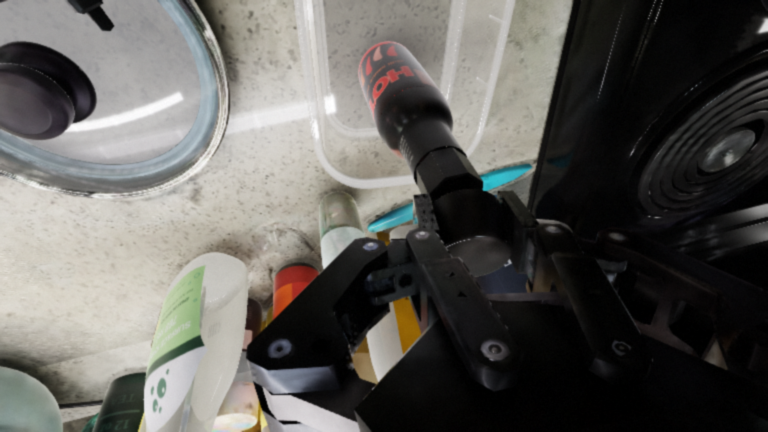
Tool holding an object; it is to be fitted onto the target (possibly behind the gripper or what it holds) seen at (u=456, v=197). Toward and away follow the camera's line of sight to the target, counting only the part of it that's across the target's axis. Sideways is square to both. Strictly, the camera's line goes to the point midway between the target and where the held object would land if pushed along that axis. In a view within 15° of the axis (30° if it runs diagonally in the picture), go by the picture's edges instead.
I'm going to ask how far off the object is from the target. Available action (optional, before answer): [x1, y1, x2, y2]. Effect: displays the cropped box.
[390, 140, 530, 280]
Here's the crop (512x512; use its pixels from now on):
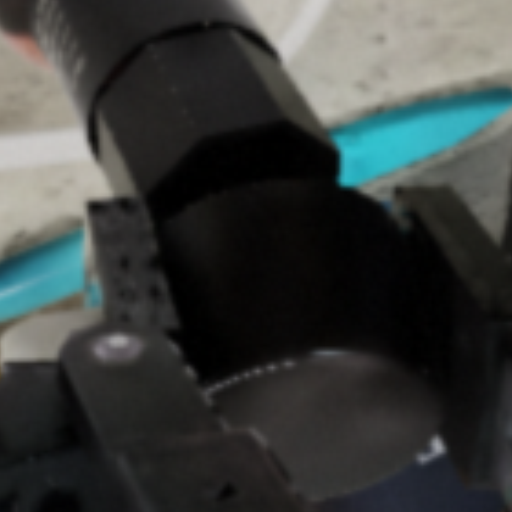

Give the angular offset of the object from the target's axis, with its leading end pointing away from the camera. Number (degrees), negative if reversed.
-1

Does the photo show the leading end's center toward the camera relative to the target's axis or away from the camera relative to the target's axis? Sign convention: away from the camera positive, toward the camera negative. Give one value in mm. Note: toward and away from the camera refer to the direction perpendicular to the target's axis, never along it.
2.0

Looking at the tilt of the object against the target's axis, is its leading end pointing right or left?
Right

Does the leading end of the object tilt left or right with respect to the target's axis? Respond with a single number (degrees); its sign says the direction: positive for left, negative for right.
-13
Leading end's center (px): x=264, y=268
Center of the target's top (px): x=241, y=208
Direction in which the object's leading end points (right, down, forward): [-0.02, -0.77, 0.64]
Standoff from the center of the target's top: 9.5 mm
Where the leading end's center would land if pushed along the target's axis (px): x=239, y=221
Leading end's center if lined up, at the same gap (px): x=267, y=256
